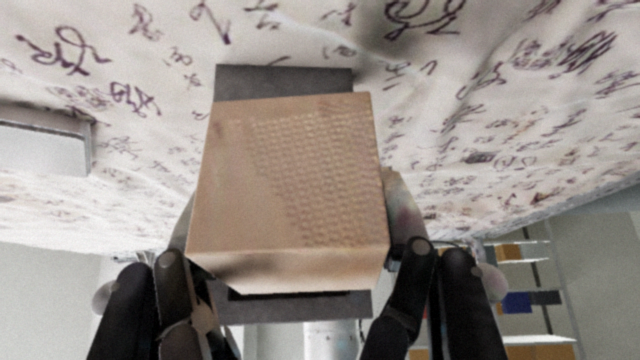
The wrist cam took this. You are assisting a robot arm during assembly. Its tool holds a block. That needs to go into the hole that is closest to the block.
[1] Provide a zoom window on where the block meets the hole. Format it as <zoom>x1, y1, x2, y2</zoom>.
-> <zoom>140, 50, 450, 360</zoom>
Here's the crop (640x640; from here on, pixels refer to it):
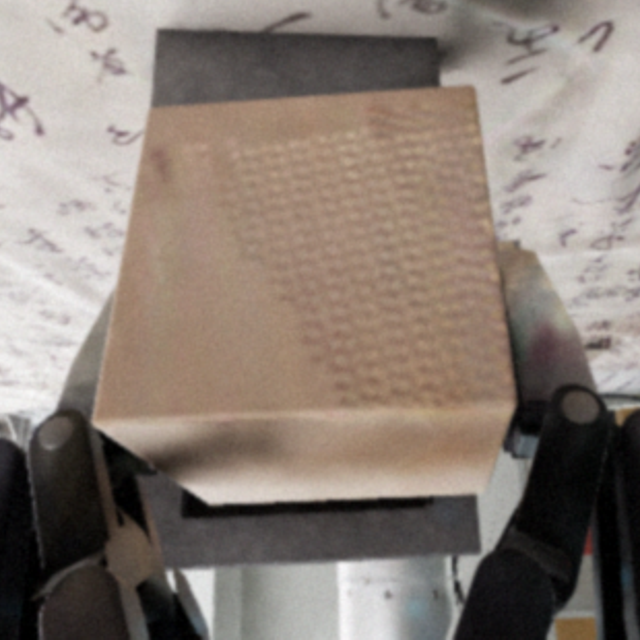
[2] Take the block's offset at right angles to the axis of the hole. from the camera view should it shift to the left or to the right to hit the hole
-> to the left
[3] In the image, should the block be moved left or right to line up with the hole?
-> Left
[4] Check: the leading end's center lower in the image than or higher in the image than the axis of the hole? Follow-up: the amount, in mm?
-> Higher, 1.7 mm
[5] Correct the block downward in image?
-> Yes
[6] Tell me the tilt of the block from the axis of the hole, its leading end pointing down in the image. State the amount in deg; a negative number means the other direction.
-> 10
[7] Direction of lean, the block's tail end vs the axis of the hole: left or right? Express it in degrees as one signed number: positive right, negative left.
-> -10
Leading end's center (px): (345, 368)
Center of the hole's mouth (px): (308, 387)
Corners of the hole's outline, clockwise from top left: (191, 276), (418, 274), (433, 507), (180, 519)
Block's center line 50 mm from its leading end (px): (313, 261)
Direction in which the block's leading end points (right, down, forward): [0.07, 0.49, 0.87]
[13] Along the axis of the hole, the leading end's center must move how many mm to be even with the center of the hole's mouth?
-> Unclear when looking along the axis: probably 16 to 35 mm. A look from the side would help.
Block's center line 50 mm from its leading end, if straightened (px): (365, 310)
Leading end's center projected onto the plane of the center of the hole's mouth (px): (340, 381)
